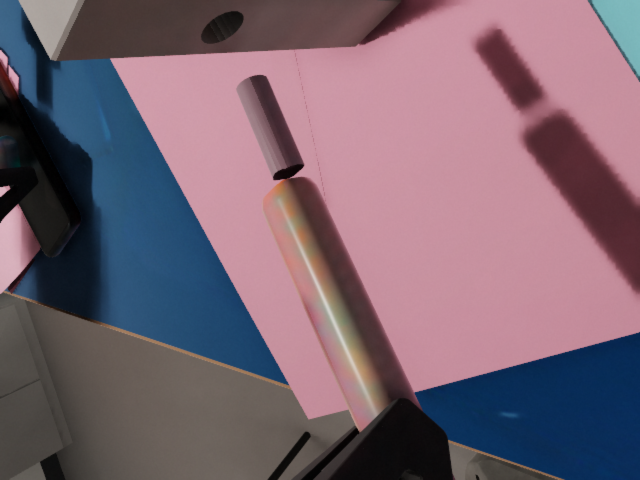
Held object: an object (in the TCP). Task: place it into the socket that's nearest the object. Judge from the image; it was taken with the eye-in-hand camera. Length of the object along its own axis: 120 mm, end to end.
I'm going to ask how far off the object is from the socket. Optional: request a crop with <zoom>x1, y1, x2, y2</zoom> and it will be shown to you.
<zoom>130, 0, 390, 260</zoom>
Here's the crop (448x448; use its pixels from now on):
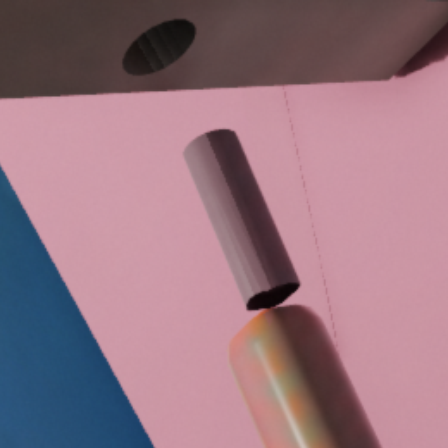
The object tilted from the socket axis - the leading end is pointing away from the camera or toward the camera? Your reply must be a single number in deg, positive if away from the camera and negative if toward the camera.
7
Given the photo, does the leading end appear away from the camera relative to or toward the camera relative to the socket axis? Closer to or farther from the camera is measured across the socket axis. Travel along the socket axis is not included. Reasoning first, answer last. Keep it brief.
Leading end at (209, 145), socket at (159, 48)
Gap along the axis ≈ 13.5 mm
Pushed straight in, it lands at (167, 71)
Its miss has a component of 23.9 px away from the camera
Scale that way ≈ 3.25 px/mm
Offset = 23.9 / 3.25 = 7.4 mm
Answer: Away
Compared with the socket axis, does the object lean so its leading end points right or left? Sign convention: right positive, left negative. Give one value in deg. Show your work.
Leading end at (209, 145)
30 mm back along its center line: (288, 317)
If it were straight, that would be at (307, 314)
The difference has a component of 18.1 px left
At about 6.8 px/mm, that's 18.1 / 6.8 = 2.7 mm
Its back end leans asin(2.7 / 30) = 5° that way, so its leading end points right
Answer: 5
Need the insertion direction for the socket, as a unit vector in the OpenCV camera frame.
[-0.50, -0.86, 0.09]
